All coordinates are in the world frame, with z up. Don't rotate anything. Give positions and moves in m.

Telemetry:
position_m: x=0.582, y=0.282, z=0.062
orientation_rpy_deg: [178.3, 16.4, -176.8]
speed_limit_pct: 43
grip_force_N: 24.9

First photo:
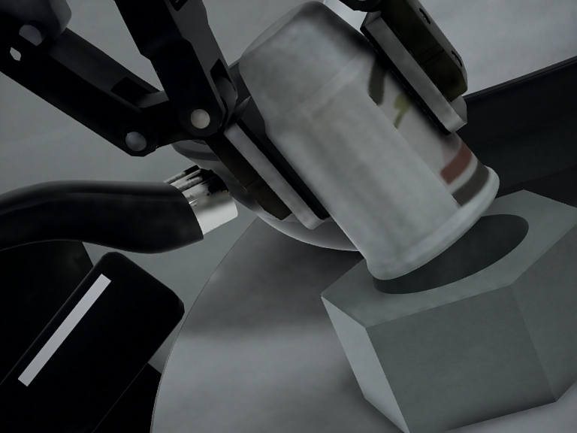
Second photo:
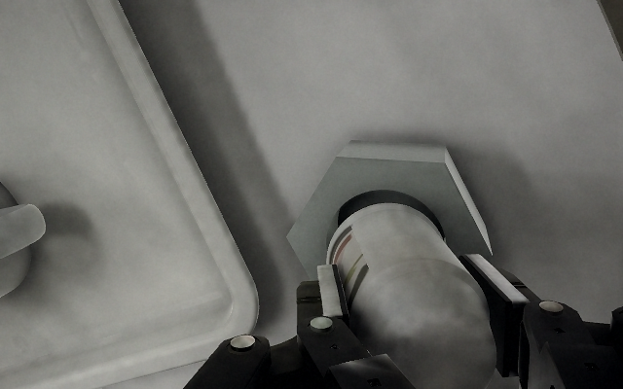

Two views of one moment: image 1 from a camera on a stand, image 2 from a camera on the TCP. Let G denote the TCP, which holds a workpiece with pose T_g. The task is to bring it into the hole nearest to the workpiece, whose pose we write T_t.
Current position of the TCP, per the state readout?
x=0.582, y=0.282, z=0.062
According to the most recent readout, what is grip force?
24.9 N
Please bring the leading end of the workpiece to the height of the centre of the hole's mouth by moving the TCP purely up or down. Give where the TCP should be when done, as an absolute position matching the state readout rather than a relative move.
x=0.582, y=0.282, z=0.054
